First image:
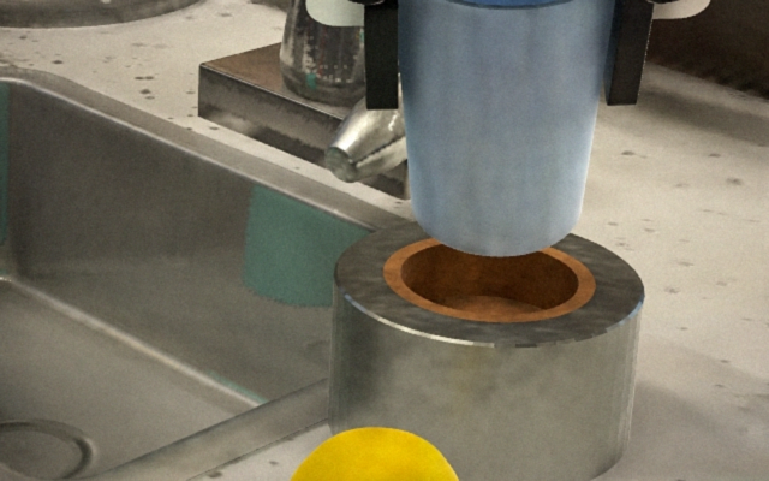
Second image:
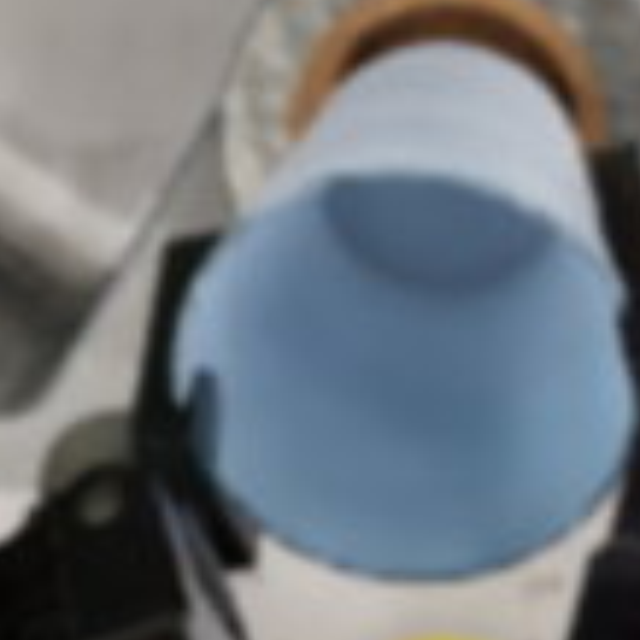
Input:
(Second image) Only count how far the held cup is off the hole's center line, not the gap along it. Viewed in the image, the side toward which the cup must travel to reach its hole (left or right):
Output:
Left
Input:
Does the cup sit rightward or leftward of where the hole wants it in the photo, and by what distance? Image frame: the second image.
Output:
Rightward, 0.8 mm
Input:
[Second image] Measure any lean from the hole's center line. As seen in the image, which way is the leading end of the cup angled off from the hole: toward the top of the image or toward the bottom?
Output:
top
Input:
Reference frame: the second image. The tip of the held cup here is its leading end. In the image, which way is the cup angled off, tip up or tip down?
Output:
Tip up
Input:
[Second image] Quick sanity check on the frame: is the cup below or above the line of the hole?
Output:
Below
